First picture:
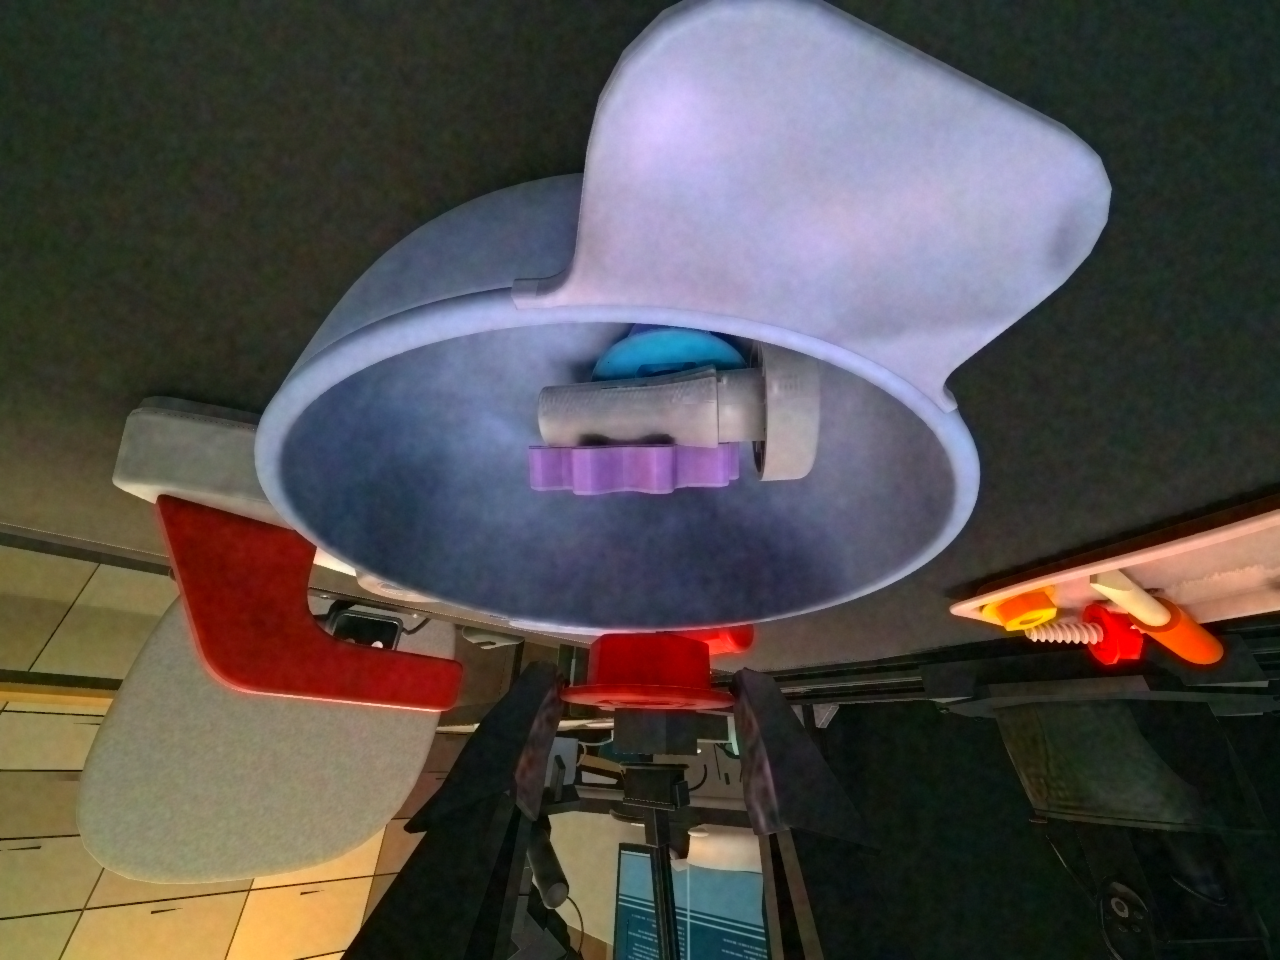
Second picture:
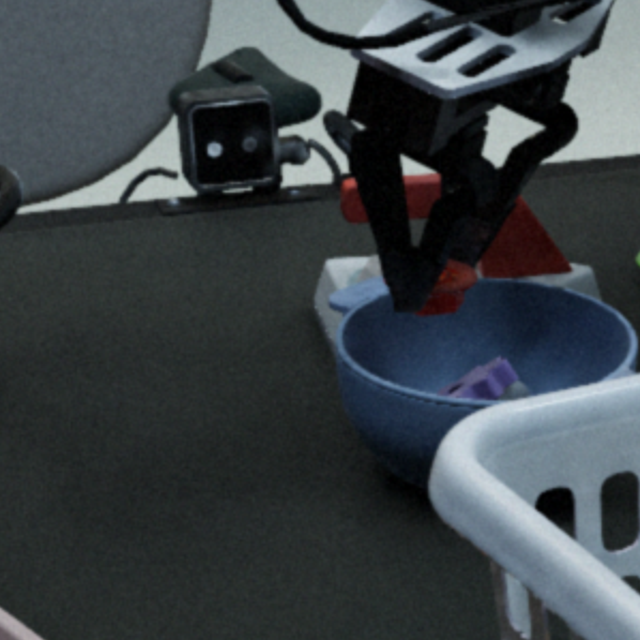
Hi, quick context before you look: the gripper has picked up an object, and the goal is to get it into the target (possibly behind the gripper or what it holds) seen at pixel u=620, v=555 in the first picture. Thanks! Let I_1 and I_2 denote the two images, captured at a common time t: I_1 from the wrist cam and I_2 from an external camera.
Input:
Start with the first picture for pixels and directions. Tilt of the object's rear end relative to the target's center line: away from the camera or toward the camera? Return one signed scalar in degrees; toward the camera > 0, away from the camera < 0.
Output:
-1

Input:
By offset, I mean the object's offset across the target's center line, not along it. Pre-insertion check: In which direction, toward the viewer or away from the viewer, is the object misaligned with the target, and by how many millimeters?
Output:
Away from the viewer, 22 mm

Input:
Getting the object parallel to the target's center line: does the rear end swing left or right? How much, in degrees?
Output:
0°
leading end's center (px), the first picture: (648, 643)
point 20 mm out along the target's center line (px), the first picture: (614, 663)
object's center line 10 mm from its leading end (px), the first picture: (647, 692)
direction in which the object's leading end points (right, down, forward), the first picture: [0.03, -0.87, 0.49]
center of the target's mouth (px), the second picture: (487, 338)
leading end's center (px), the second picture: (430, 303)
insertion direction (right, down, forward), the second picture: [-0.02, 0.88, 0.47]
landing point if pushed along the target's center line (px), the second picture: (430, 331)
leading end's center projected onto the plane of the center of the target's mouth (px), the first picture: (649, 591)

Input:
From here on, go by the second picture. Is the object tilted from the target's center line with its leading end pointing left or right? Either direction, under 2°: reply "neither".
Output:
neither
